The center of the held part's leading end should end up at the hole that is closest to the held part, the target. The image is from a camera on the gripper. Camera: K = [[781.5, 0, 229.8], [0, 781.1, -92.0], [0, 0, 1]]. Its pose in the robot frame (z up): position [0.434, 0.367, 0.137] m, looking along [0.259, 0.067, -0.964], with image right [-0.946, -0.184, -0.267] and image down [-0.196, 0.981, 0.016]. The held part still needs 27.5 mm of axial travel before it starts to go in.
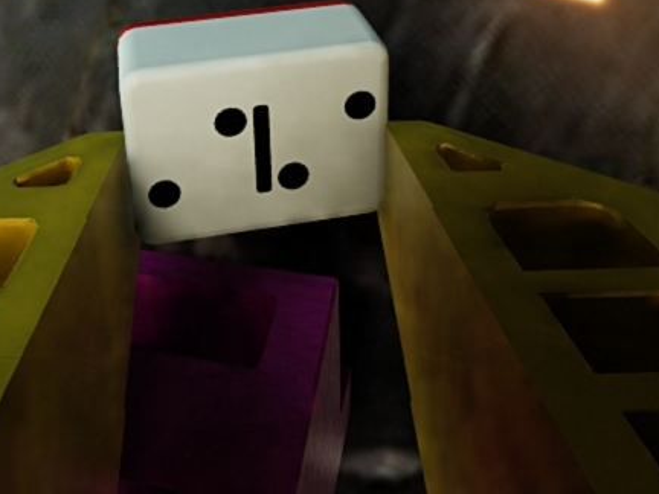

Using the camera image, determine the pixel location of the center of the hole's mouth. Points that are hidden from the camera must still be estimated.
(169, 313)
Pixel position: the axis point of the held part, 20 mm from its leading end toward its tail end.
(248, 45)
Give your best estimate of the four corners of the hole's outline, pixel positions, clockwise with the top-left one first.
(96, 267), (280, 295), (258, 369), (54, 332)
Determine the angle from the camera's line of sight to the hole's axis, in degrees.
50°
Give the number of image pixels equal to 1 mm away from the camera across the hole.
5.0
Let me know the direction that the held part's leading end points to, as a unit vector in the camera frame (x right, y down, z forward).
[0.05, 0.95, 0.30]
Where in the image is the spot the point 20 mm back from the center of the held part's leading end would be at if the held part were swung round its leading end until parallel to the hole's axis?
(249, 39)
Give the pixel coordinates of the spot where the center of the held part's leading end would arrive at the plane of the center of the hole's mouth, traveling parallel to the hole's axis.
(263, 386)
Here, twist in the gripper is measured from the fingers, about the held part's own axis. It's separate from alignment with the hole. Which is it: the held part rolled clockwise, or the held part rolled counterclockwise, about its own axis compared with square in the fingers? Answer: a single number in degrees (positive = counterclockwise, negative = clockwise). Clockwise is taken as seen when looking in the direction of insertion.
9
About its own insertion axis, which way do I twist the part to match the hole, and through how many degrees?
Clockwise, through 24 degrees.
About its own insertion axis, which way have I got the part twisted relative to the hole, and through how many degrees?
Counterclockwise, through 24 degrees.
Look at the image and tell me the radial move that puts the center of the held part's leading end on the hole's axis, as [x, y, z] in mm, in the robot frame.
[16.2, 0.9, -9.4]
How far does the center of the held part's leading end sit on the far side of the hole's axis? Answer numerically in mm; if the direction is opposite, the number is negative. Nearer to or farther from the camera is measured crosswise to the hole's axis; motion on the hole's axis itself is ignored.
-14.3
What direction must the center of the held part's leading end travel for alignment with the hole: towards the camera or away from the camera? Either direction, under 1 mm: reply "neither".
away
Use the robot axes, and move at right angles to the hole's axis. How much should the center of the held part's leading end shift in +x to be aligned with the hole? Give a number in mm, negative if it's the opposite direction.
16.2
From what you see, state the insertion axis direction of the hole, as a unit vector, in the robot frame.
[-0.17, 0.96, -0.21]
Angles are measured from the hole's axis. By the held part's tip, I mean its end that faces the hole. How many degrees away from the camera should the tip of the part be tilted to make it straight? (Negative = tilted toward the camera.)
-5°
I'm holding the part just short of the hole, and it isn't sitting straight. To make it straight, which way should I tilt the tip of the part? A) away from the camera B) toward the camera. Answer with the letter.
B
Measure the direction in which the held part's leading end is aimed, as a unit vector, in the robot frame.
[-0.16, 0.94, -0.29]
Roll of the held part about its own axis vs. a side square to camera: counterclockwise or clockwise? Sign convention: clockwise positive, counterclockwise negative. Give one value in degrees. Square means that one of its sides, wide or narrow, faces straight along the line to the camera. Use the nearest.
-9
